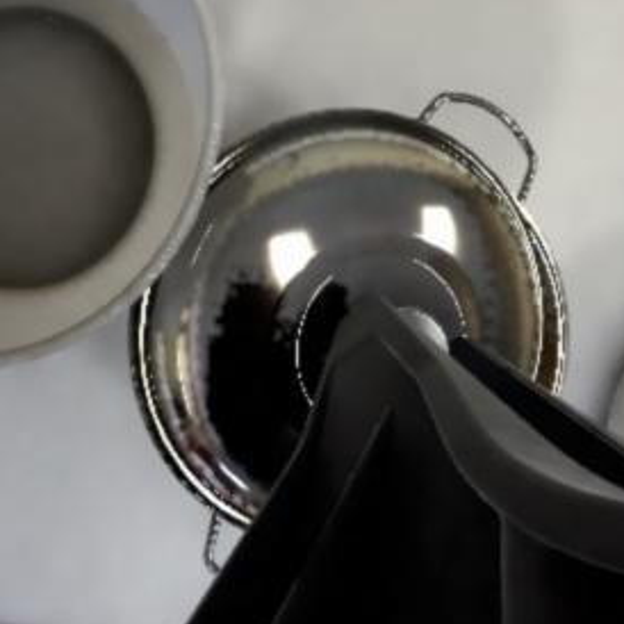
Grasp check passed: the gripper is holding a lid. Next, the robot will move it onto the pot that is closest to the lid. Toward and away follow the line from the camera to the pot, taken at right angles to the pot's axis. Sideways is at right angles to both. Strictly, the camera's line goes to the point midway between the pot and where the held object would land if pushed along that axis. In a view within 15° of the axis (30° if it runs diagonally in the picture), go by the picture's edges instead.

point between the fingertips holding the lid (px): [404, 327]
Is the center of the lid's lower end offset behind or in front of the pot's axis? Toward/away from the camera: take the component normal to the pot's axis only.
in front
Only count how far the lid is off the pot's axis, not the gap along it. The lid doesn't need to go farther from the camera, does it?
Yes, it does.
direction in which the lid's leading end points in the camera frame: [-0.48, 0.02, 0.88]
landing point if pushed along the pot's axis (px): [356, 336]
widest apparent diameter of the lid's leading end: 444 px
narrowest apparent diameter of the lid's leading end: 411 px
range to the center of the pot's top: 15.2 cm
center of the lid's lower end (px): [361, 338]
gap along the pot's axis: 3 mm
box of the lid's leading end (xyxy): [128, 108, 545, 547]
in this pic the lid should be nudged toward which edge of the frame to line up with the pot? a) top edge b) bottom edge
b
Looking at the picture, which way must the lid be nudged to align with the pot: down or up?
Down
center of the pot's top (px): [399, 363]
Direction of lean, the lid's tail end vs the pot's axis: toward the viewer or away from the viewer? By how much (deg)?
0°
